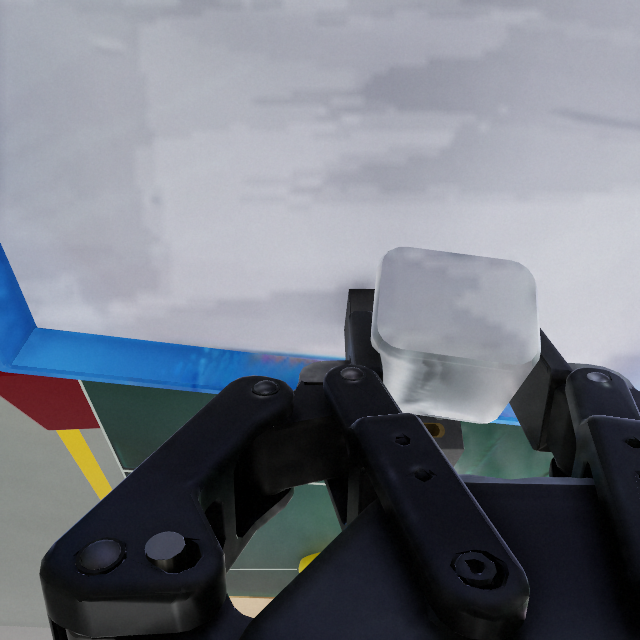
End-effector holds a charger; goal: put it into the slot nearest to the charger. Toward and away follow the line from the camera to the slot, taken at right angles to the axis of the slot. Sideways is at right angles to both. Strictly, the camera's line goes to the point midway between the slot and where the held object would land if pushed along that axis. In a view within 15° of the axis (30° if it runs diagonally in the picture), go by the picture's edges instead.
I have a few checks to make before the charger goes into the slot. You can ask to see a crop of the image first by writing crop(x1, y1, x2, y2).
crop(320, 250, 530, 460)
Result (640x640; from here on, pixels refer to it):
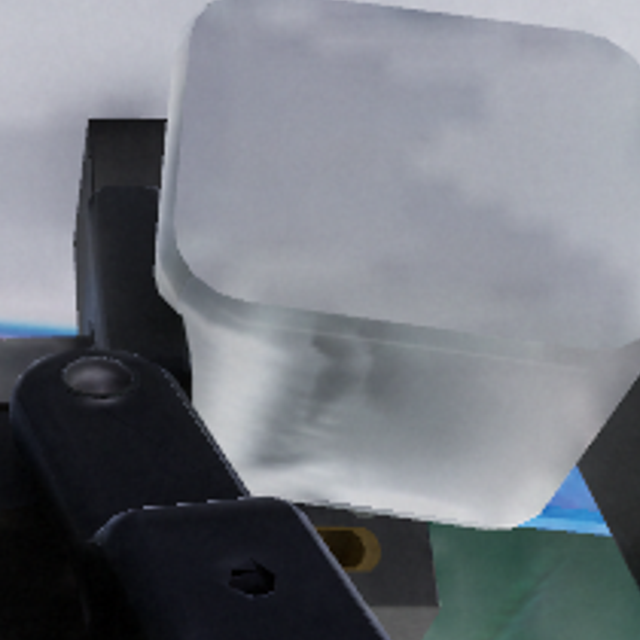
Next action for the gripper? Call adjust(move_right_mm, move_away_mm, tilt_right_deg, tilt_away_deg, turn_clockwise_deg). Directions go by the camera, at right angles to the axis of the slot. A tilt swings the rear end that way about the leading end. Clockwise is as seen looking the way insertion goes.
adjust(0.7, 0.3, -1, 6, 0)
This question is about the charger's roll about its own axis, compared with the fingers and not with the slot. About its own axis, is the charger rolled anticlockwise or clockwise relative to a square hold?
Clockwise
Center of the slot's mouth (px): (269, 549)
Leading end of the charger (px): (282, 499)
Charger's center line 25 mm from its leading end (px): (315, 424)
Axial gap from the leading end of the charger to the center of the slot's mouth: 14.8 mm
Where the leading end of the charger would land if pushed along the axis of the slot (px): (263, 549)
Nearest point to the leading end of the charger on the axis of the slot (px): (288, 499)
